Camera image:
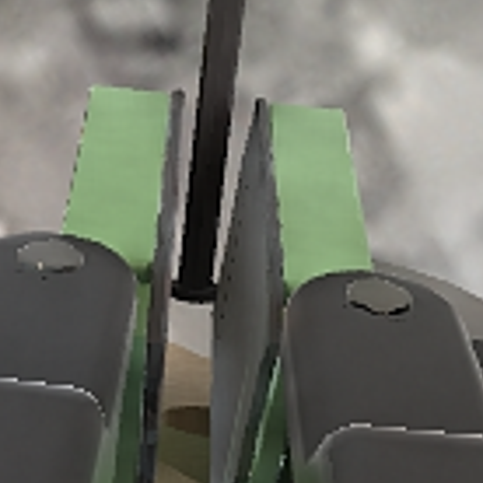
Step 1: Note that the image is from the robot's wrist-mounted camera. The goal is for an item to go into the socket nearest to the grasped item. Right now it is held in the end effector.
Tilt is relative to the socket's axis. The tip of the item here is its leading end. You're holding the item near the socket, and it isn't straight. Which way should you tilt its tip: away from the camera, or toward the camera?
toward
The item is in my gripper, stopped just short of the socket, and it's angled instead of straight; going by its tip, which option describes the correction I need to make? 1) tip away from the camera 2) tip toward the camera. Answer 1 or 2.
2
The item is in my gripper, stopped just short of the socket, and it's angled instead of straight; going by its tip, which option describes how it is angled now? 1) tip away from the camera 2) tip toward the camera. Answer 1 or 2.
1
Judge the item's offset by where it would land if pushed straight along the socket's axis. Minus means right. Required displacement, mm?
-3.2 mm
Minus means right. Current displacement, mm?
3.2 mm
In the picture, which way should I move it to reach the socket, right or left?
right
